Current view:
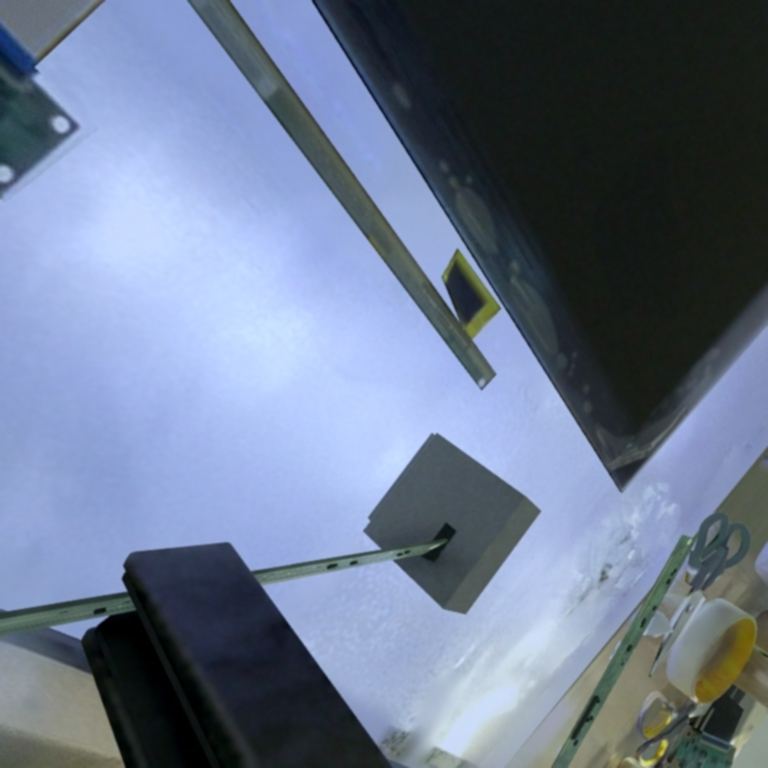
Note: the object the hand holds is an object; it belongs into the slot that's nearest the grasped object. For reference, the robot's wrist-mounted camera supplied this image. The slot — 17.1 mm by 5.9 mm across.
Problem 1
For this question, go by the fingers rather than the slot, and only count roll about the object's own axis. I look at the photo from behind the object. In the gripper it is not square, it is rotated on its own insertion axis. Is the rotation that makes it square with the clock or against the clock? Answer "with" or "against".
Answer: against
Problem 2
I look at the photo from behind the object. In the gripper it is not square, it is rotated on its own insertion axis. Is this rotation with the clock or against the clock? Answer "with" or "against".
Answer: with
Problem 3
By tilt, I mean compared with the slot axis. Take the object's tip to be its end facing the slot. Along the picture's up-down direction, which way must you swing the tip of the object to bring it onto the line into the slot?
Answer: Downward
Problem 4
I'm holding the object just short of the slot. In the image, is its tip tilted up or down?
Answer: Up
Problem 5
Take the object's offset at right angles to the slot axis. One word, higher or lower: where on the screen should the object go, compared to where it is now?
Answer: higher
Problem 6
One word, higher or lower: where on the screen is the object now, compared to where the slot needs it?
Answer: lower
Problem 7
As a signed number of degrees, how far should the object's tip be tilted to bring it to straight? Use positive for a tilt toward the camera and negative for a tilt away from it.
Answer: -2°
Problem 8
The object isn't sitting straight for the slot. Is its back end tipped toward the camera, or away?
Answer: Away
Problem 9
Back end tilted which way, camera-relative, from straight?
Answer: Away from the camera.
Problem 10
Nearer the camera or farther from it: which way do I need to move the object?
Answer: Farther from it.
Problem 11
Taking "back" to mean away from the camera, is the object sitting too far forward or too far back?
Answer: too far forward
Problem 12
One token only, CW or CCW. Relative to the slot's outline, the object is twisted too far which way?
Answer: CW
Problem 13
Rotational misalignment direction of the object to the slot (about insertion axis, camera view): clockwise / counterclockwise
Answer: clockwise
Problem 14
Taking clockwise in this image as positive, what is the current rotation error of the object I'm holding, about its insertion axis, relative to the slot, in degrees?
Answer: +30°
